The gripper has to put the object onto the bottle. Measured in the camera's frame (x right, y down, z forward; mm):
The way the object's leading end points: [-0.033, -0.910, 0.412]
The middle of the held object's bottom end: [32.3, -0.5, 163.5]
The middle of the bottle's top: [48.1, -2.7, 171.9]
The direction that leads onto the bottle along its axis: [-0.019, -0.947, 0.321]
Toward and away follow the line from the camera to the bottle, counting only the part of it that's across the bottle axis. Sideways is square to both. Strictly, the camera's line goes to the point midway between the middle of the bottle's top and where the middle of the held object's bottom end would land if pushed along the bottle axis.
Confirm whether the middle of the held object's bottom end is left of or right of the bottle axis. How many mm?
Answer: 14 mm left
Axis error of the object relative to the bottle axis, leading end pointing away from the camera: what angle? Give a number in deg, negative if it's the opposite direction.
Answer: +5
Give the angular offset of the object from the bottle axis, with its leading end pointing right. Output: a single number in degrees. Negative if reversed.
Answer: -2
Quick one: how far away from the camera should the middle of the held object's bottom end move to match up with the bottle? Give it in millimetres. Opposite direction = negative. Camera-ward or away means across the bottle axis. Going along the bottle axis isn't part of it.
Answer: +11
